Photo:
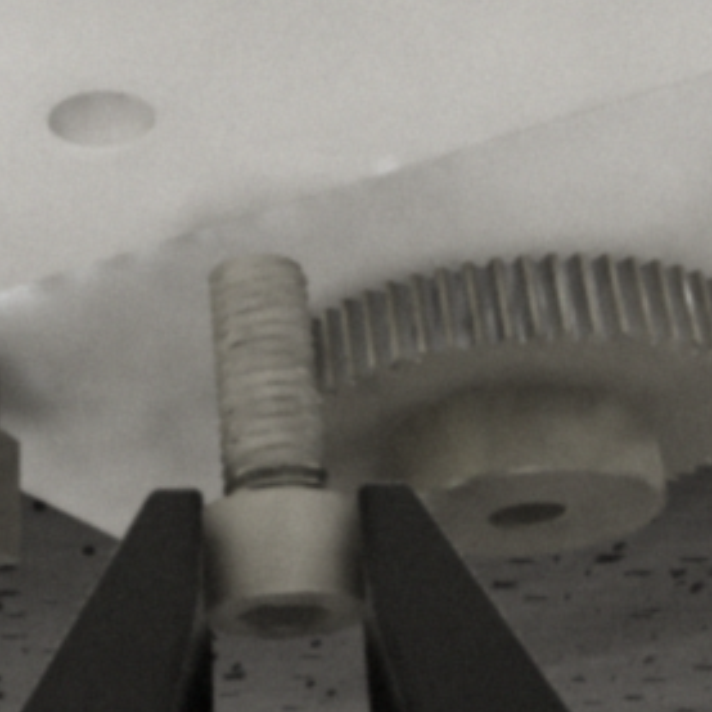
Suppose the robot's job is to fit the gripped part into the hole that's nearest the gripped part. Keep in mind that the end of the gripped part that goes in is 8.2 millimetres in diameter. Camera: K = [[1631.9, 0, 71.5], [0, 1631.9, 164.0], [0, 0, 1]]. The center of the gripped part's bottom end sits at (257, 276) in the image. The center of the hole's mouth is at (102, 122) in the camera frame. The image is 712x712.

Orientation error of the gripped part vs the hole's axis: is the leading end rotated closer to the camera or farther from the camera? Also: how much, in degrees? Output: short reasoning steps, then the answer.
If it were straight, the gripped part would be seen about 63° from end-on
It's seen about 63° from end-on
Its back end leans 63 - 63 = 0°
Answer: 0°
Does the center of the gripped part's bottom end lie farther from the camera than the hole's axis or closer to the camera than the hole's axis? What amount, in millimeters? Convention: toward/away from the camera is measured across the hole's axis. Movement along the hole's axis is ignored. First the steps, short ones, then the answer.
Leading end at (257, 276), hole at (102, 122)
Gap along the axis ≈ 12.6 mm
Pushed straight in, it lands at (246, 147)
Its miss has a component of 33.4 px farther from the camera
Scale that way ≈ 6.15 px/mm
Offset = 33.4 / 6.15 = 5.4 mm
Answer: Farther, 5.4 mm
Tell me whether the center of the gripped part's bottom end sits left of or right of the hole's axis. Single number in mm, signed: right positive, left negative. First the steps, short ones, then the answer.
Leading end at (257, 276), hole at (102, 122)
Gap along the axis ≈ 12.6 mm
Pushed straight in, it lands at (246, 147)
Its miss has a component of 143.1 px right
Scale that way ≈ 11.65 px/mm
Offset = 143.1 / 11.65 = 12.3 mm
Answer: +12.3
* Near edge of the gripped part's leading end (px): (258, 252)
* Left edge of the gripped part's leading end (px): (207, 278)
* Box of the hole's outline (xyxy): [48, 93, 155, 149]
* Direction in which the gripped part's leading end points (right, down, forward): [-0.02, -0.86, 0.51]
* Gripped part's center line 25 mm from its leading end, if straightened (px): (281, 572)
